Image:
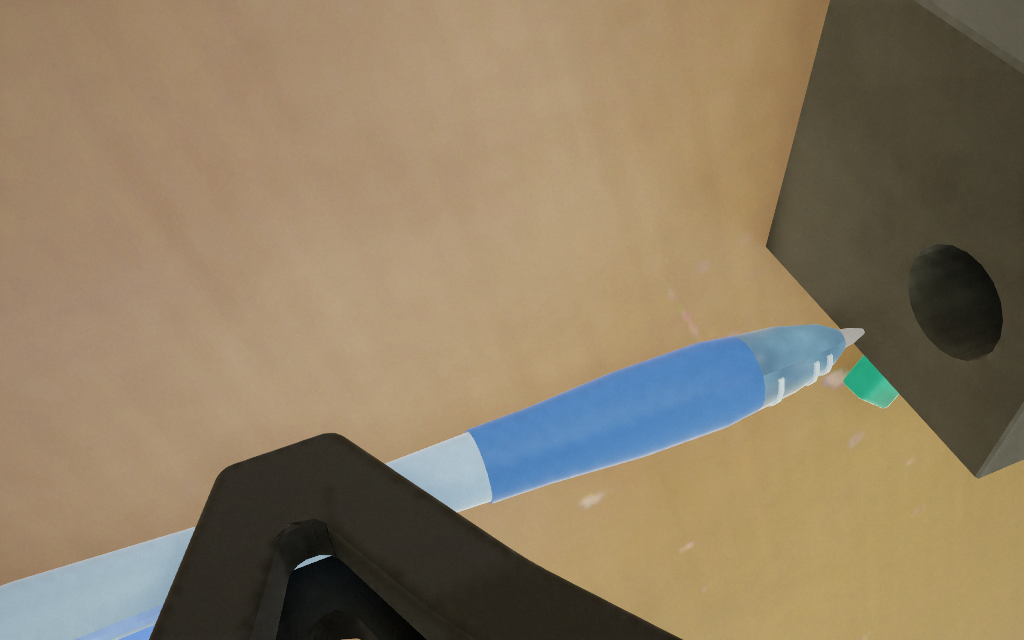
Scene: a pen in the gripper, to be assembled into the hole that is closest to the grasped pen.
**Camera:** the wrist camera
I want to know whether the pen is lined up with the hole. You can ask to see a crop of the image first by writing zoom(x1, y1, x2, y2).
zoom(474, 80, 1024, 630)
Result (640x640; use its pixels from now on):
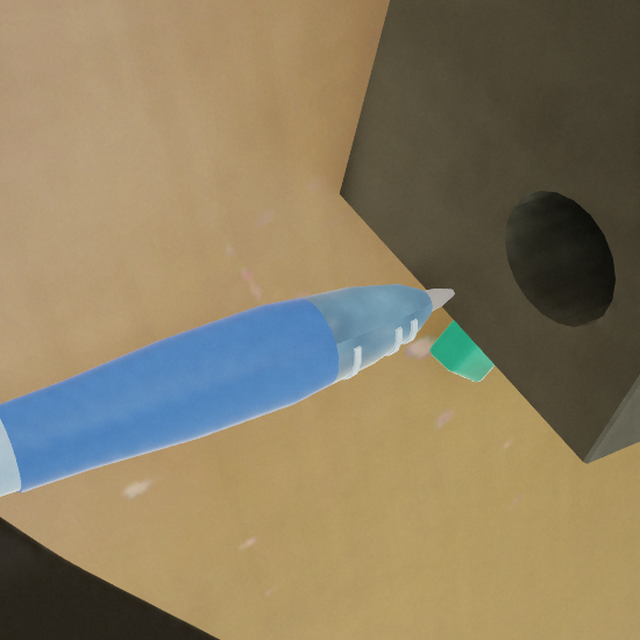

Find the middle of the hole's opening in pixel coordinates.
[557, 259]

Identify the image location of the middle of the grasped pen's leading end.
[452, 292]

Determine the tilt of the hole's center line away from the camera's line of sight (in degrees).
50

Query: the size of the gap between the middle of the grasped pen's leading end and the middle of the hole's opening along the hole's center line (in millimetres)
8.5

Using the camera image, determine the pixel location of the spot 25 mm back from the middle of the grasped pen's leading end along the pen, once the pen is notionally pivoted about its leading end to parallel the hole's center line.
[266, 358]

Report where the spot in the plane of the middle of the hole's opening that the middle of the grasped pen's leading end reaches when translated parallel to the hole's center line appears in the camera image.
[510, 271]

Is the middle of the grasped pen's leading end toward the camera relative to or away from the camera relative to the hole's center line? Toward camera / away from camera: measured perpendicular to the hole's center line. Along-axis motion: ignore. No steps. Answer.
Away

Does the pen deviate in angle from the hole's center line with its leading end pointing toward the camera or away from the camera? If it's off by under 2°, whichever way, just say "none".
none

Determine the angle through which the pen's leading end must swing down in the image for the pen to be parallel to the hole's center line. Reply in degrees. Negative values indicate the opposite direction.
0

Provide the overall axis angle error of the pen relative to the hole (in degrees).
1
